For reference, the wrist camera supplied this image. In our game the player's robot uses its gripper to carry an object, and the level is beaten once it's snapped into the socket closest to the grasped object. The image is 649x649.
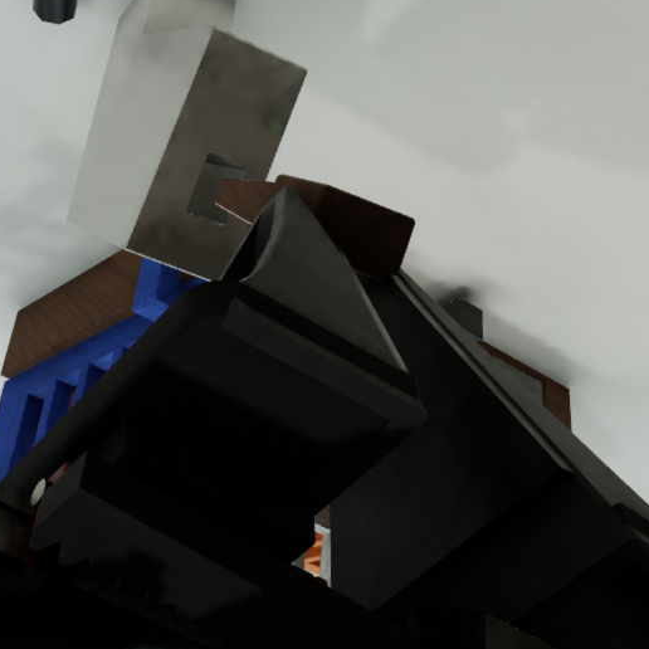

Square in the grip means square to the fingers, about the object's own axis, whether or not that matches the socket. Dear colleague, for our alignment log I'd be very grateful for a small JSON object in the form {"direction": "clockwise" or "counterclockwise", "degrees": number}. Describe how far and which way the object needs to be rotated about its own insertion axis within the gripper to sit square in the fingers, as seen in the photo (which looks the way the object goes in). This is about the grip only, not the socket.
{"direction": "clockwise", "degrees": 11}

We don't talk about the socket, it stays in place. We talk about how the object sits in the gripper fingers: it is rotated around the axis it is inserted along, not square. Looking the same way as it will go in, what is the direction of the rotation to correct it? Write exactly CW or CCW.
CW

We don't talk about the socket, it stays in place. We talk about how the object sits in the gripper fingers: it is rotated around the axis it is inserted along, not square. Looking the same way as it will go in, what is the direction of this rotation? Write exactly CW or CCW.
CCW

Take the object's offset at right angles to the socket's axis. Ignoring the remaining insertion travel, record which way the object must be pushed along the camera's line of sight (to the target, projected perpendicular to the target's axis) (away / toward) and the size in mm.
Away, 3.5 mm
